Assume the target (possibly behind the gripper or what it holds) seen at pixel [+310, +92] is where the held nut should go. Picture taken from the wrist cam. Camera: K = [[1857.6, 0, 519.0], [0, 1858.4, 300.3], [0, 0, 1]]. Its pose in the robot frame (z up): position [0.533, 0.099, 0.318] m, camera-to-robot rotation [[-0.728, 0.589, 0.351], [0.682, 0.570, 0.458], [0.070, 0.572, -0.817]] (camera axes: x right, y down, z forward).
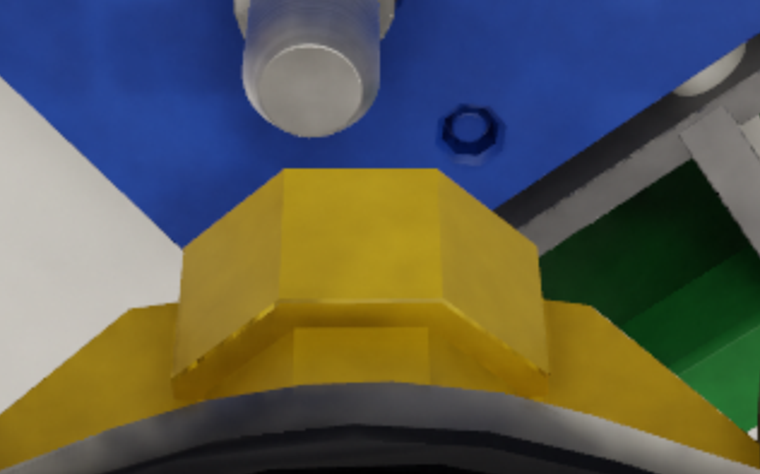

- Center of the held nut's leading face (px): (362, 294)
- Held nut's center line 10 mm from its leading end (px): (362, 367)
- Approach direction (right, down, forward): [-0.07, -0.57, 0.82]
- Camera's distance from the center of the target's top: 21.6 cm
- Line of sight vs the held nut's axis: 45°
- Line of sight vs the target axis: 29°
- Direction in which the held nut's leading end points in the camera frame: [-0.06, -0.71, 0.71]
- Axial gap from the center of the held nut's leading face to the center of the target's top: 37.0 mm
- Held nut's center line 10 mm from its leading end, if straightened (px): (362, 354)
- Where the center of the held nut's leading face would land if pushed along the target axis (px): (362, 112)
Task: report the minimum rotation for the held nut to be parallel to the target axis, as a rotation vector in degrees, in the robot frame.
[7, -7, 0]
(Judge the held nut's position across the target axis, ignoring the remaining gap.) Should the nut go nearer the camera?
Yes
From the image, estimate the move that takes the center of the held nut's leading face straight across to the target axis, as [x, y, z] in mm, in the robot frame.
[2.3, -6.0, 0.0]
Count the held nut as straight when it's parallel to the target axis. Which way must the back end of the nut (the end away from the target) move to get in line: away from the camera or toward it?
Toward it
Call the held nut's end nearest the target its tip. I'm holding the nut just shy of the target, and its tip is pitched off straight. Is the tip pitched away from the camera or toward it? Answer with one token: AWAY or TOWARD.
TOWARD
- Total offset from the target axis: 6.4 mm
